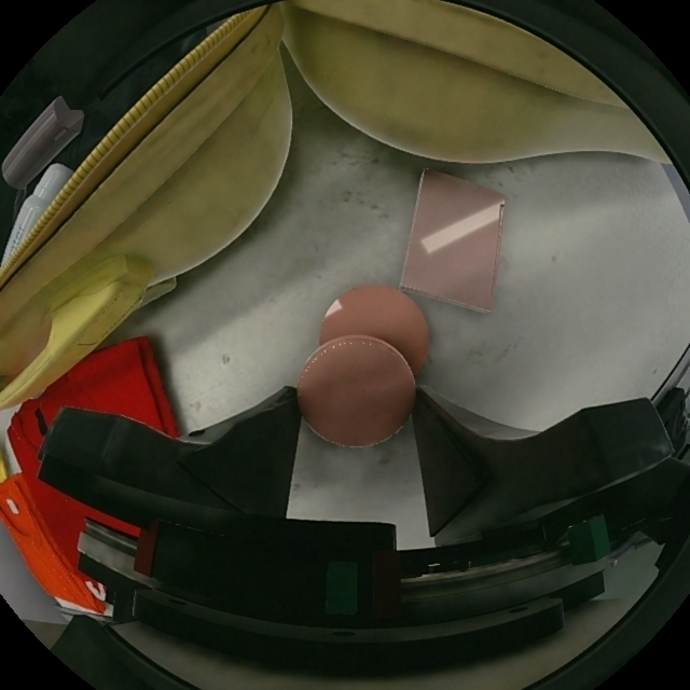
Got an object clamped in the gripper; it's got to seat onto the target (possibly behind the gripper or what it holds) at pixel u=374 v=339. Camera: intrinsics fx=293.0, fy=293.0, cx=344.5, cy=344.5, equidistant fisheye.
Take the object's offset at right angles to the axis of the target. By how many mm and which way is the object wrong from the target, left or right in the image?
9.3 mm left

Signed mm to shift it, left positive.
-9.3 mm

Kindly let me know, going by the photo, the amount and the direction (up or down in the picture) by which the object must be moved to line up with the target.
Up, 25.4 mm

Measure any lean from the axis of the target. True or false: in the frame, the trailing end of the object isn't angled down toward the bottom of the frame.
False
